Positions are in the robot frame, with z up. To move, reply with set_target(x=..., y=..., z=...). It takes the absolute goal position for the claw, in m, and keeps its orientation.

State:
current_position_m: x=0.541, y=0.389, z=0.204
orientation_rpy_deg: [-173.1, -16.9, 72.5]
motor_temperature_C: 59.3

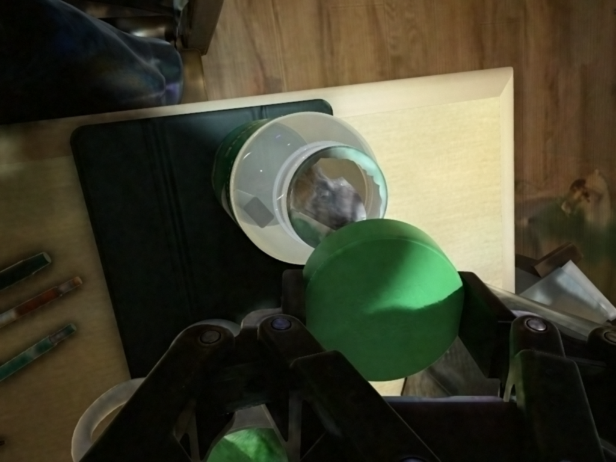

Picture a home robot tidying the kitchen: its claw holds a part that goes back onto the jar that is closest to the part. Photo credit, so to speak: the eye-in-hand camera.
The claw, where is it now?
x=0.541, y=0.389, z=0.204

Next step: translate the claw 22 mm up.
set_target(x=0.541, y=0.389, z=0.226)
